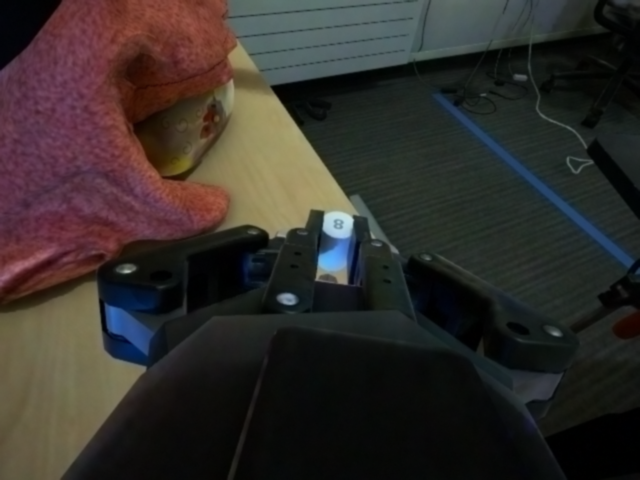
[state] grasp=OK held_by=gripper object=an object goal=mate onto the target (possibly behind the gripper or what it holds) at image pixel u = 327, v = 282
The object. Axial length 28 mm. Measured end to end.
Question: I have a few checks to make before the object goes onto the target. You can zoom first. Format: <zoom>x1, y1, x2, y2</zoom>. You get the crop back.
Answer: <zoom>270, 210, 390, 330</zoom>
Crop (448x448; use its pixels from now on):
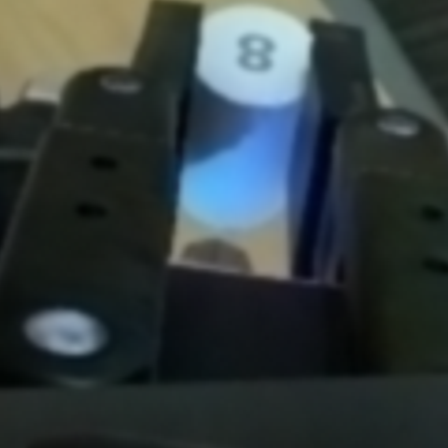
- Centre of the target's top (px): [214, 272]
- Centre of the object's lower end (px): [230, 176]
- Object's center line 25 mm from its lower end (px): [253, 65]
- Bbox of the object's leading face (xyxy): [168, 126, 291, 228]
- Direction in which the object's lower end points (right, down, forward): [-0.09, 0.61, 0.79]
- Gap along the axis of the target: 3.11 cm
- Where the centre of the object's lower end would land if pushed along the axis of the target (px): [209, 287]

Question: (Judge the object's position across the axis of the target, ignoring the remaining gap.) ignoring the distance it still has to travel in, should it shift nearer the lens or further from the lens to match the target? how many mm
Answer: further from the lens, 3.0 mm

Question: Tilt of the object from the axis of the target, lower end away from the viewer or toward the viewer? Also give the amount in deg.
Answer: Away, 0.8°

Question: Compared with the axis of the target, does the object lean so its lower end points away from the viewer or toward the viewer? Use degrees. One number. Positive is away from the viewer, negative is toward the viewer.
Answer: 0.8
